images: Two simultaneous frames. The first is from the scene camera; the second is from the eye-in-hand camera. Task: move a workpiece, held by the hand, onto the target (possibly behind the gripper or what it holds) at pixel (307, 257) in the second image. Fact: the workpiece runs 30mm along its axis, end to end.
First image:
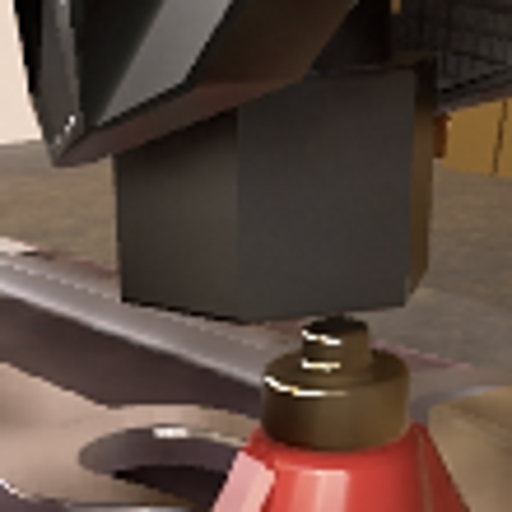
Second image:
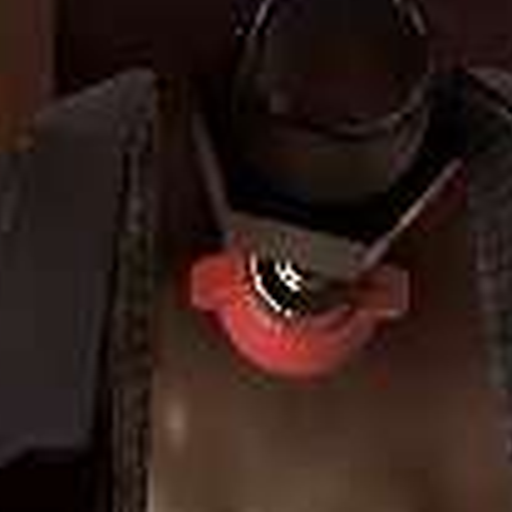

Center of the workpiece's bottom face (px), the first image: (276, 288)
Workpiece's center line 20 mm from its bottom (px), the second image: (332, 94)
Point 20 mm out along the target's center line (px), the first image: (340, 19)
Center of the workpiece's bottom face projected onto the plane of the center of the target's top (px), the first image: (276, 296)
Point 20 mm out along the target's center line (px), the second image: (321, 212)
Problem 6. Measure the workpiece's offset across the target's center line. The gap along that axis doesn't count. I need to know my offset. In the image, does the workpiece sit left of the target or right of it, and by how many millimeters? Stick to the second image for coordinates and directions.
Right of it, 1.0 mm
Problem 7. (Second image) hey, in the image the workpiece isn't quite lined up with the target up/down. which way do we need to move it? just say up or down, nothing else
down
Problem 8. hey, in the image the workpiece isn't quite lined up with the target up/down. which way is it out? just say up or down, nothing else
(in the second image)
up
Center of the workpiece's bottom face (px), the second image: (312, 161)
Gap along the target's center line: 0.6 mm
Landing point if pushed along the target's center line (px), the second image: (312, 163)
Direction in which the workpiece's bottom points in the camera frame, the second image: [0.04, 0.42, 0.91]
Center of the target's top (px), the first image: (335, 323)
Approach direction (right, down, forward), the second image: [0.06, 0.39, 0.92]
